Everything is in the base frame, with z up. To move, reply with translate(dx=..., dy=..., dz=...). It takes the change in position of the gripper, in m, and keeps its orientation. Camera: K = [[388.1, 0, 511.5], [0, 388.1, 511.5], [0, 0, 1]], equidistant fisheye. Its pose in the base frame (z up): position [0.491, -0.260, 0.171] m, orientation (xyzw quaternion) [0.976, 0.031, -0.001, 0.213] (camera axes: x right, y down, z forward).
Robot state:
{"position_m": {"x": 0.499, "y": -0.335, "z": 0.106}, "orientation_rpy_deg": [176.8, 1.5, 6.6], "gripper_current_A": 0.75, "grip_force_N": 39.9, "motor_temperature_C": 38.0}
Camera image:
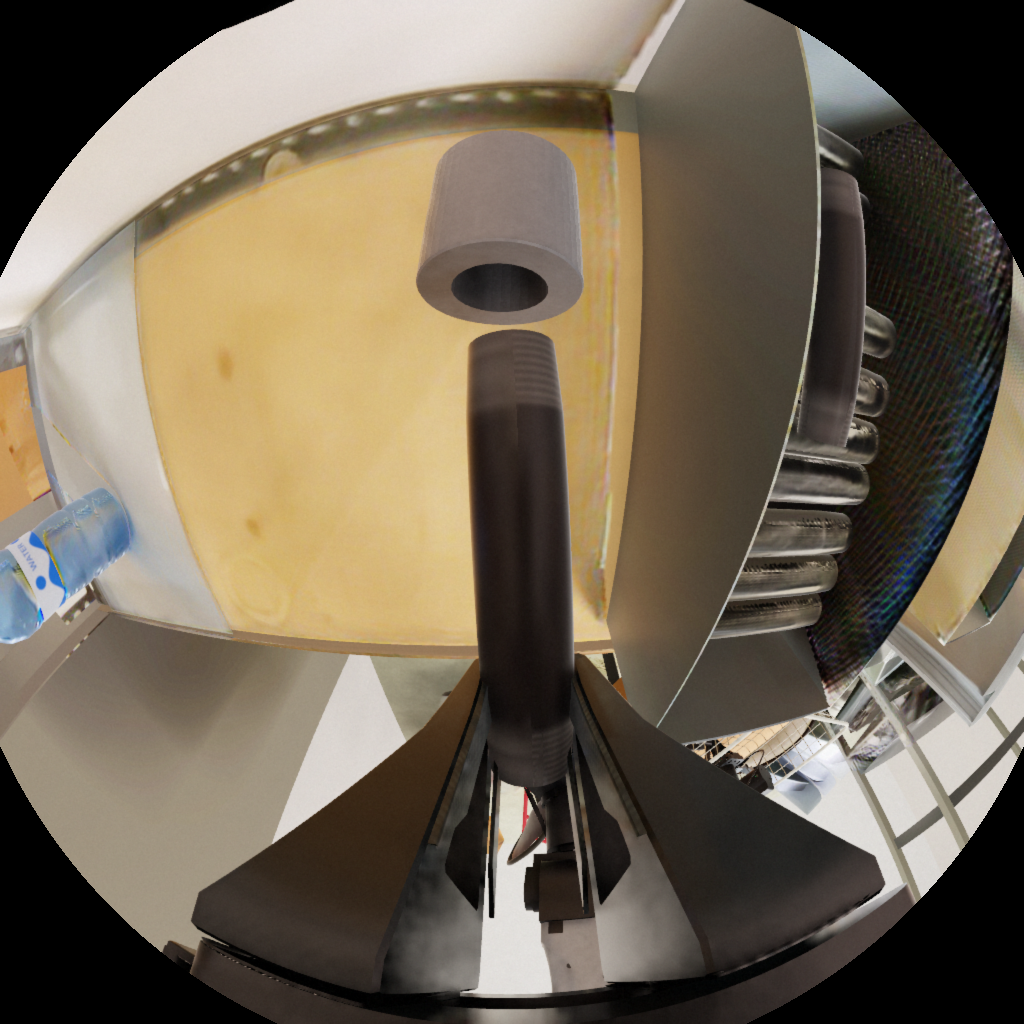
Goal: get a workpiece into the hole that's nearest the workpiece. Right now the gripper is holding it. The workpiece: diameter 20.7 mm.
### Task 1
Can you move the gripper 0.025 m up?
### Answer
translate(dx=0.000, dy=0.000, dz=0.025)
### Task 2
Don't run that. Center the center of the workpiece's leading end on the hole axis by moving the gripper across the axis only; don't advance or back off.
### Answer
translate(dx=-0.003, dy=-0.003, dz=-0.008)
